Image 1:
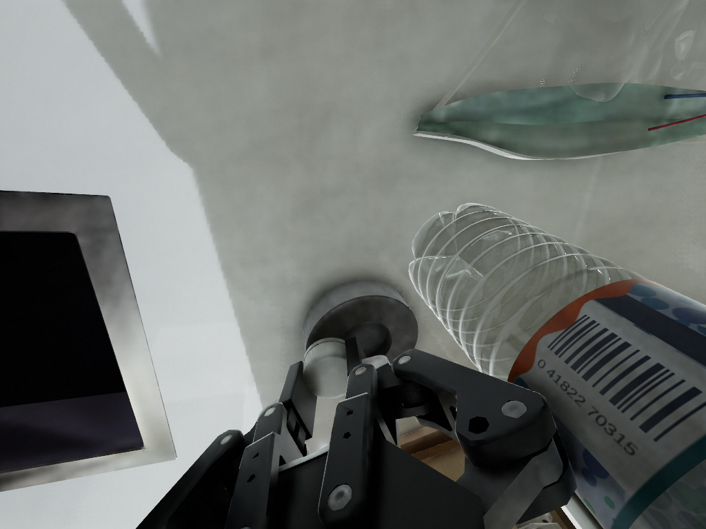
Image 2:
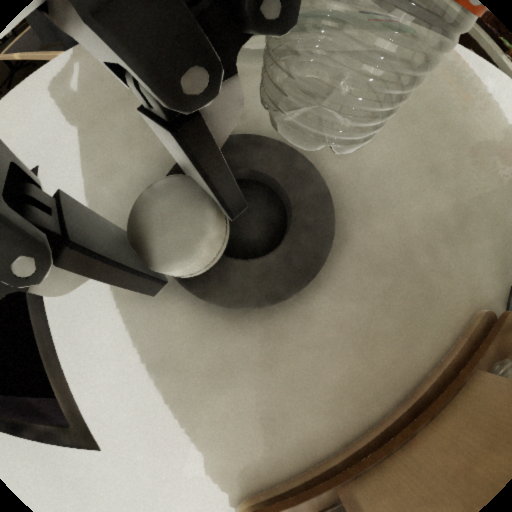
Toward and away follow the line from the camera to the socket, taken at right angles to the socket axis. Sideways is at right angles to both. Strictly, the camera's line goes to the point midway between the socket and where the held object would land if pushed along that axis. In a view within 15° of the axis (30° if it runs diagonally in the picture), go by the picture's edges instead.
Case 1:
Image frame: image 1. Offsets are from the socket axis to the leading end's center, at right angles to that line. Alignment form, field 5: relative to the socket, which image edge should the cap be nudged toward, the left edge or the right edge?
Right edge
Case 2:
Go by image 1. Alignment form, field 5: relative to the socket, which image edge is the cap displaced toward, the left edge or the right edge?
Left edge
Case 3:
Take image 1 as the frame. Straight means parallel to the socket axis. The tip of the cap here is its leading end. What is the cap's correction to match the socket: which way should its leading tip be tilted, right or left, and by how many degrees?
Left, 7 degrees
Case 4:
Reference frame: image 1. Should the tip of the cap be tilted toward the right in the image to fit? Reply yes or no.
no
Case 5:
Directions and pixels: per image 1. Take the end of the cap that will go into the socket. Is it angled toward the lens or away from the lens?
Away from the lens
